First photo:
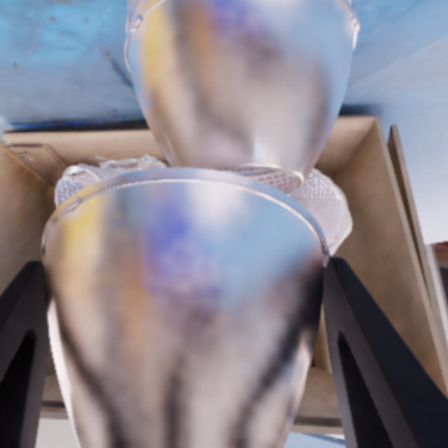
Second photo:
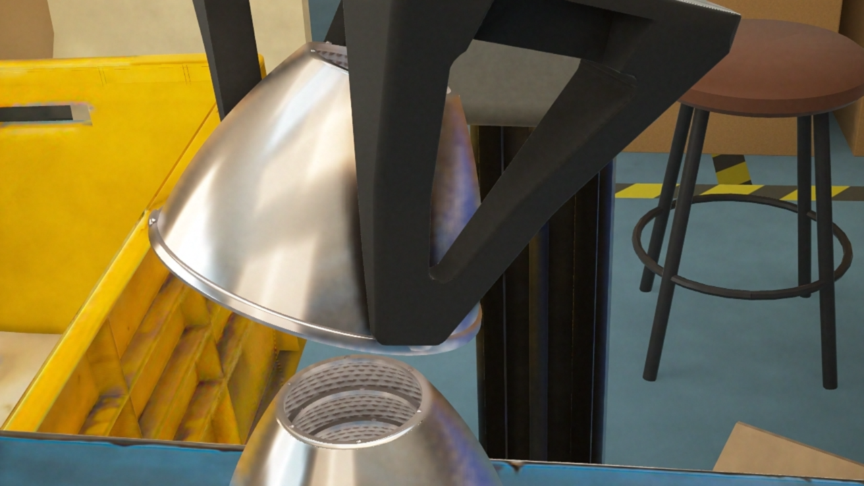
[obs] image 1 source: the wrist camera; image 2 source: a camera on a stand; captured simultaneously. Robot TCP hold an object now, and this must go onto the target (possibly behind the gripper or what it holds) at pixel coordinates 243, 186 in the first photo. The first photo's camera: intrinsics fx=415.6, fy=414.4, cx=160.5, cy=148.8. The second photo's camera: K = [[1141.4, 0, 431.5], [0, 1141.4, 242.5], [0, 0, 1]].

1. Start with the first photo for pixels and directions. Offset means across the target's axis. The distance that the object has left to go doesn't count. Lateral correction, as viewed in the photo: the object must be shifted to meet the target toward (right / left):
Right

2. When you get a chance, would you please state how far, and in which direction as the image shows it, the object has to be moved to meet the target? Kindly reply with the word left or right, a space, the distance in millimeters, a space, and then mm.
right 17 mm

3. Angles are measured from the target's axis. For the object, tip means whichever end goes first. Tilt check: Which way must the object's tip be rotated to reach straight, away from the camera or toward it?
The tip must be rotated 23.0° toward the camera.
